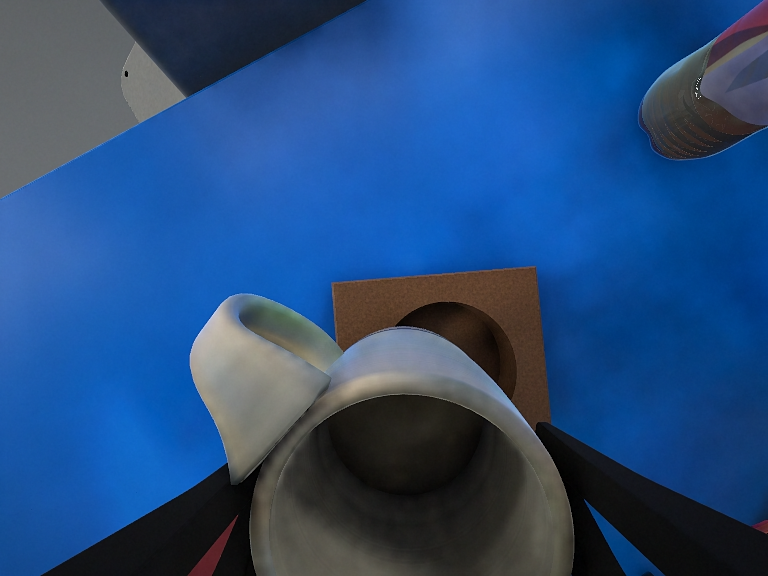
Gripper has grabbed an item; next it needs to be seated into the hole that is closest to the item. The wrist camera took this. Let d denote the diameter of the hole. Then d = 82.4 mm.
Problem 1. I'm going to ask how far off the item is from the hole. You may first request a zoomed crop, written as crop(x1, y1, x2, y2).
crop(190, 216, 550, 576)
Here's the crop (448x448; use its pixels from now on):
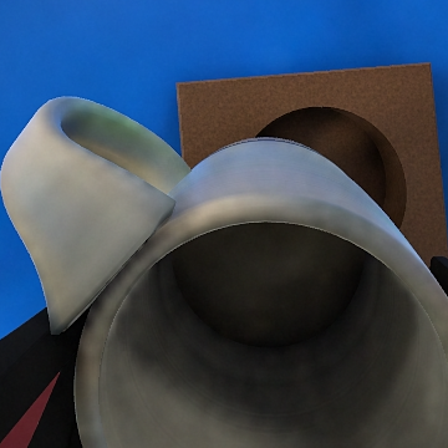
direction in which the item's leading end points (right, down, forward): [0.03, 0.04, 1.00]
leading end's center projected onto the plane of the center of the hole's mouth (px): (261, 219)
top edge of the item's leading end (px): (266, 136)
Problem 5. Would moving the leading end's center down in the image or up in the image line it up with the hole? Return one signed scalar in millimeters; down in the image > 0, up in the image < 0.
-11.7
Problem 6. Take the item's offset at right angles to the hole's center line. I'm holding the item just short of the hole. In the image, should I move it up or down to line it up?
up
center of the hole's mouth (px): (321, 193)
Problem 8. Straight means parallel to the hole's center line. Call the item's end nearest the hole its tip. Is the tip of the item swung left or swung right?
It's swung right.
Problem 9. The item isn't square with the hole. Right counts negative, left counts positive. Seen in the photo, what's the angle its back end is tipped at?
4.7°
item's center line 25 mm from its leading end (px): (268, 254)
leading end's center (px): (266, 234)
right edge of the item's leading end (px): (363, 234)
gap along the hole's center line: 22.6 mm
